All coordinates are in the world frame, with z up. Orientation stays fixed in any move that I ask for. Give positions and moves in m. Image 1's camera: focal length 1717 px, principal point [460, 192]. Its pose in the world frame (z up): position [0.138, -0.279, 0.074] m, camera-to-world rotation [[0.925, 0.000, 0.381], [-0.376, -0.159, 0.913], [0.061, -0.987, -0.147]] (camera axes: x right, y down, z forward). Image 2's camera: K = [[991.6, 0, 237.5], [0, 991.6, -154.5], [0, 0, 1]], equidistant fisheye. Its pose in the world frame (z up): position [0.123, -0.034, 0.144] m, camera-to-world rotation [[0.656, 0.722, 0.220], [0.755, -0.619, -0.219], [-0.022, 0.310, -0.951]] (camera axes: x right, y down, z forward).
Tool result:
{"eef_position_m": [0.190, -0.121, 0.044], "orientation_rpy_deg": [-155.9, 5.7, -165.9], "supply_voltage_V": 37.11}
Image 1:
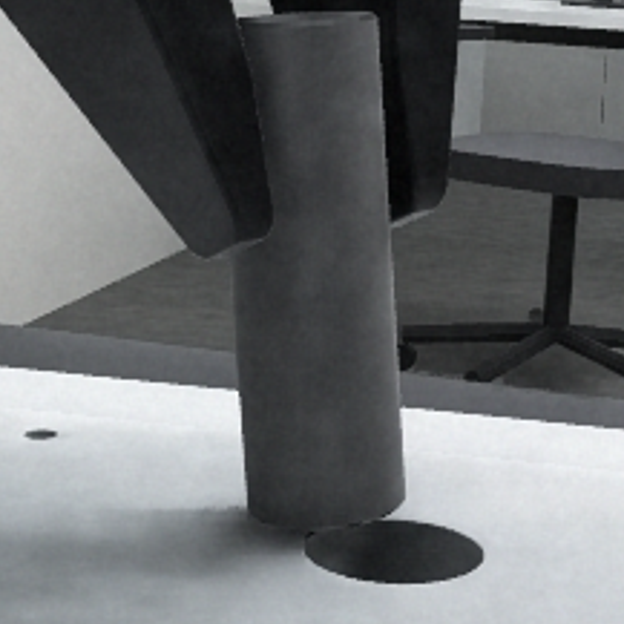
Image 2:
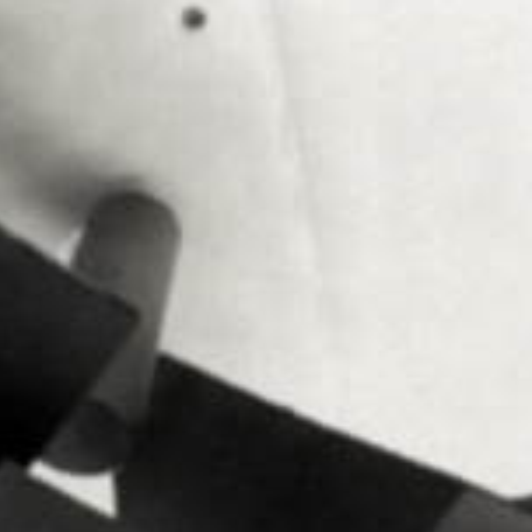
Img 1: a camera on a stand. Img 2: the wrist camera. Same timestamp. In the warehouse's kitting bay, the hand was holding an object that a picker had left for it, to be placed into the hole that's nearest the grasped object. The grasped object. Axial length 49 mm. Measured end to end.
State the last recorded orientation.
[-155.9, 5.7, -165.9]

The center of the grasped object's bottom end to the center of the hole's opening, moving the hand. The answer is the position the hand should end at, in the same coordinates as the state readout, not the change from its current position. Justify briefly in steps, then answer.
Now at [0.190, -0.121, 0.044]
Move by [0.004, -0.010, -0.001]
x: 0.190 + 0.004 = 0.194
y: -0.121 - 0.010 = -0.131
z: 0.044 - 0.001 = 0.043
So: [0.194, -0.131, 0.043]
